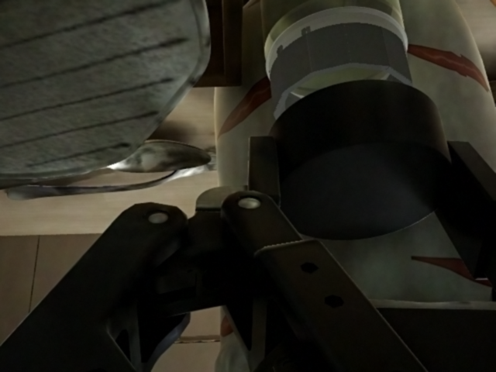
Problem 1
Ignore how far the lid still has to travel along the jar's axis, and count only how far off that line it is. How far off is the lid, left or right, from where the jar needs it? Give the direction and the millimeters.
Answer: 0.8 mm right
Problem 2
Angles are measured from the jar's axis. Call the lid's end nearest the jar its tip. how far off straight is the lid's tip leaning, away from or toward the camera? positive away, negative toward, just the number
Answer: +6°
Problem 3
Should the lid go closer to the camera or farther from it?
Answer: Farther
